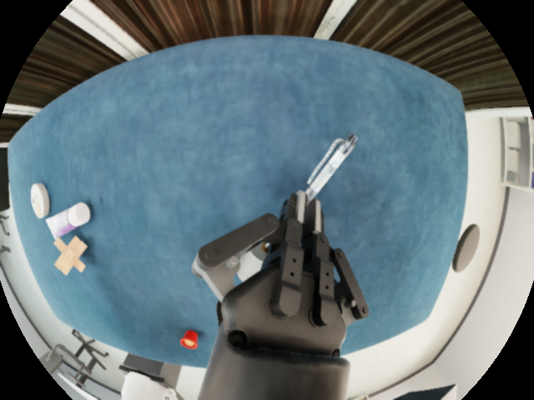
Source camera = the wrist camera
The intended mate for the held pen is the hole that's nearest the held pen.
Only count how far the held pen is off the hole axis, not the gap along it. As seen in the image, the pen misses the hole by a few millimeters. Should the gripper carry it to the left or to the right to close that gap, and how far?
To the right, 2.6 mm
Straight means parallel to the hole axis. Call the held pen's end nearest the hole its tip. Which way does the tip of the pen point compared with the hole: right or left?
Left
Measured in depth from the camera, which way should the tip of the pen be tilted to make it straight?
Toward the camera
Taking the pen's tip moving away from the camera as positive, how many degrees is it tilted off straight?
2°
